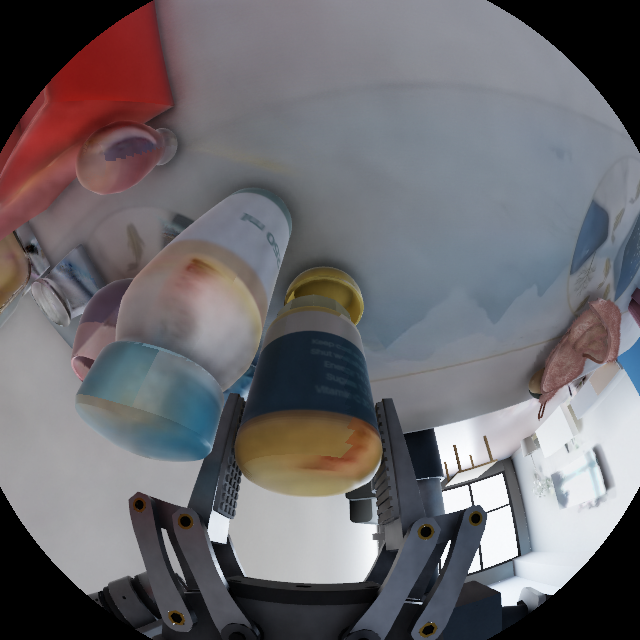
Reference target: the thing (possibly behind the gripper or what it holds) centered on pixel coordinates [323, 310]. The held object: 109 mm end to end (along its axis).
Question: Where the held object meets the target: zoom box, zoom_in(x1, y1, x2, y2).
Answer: zoom_in(130, 200, 470, 540)
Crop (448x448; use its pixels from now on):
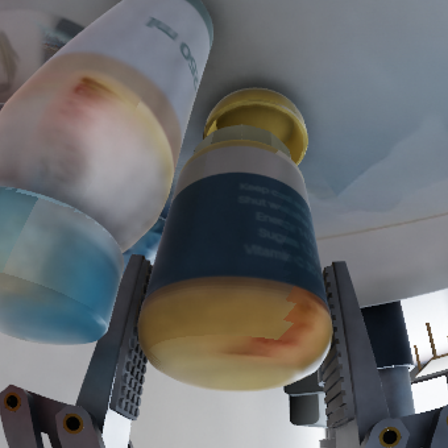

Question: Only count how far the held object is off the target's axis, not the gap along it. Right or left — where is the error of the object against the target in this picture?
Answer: Left

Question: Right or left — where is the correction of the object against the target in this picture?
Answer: Right

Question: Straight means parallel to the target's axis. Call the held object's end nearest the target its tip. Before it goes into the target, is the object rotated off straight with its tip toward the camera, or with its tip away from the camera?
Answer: It's rotated with its tip away from the camera.

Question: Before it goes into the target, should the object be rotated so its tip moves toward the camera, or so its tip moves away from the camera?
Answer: It should be rotated so its tip moves toward the camera.

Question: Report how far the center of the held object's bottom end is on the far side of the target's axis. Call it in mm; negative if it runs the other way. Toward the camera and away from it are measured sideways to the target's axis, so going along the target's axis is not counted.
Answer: 0.4

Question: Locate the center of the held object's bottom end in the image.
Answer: [241, 168]

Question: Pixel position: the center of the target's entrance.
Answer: [255, 146]

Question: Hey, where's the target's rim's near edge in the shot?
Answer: [256, 104]

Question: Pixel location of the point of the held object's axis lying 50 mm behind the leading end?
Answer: [238, 239]

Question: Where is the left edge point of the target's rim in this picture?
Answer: [206, 144]

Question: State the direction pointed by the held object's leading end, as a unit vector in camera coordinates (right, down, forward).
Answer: [0.01, -0.56, 0.83]

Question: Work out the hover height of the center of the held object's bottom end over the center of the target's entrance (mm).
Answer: 18.9 mm

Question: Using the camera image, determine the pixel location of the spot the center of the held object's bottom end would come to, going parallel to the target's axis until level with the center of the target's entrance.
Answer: [243, 146]

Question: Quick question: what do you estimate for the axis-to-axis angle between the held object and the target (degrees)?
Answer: 7.3°
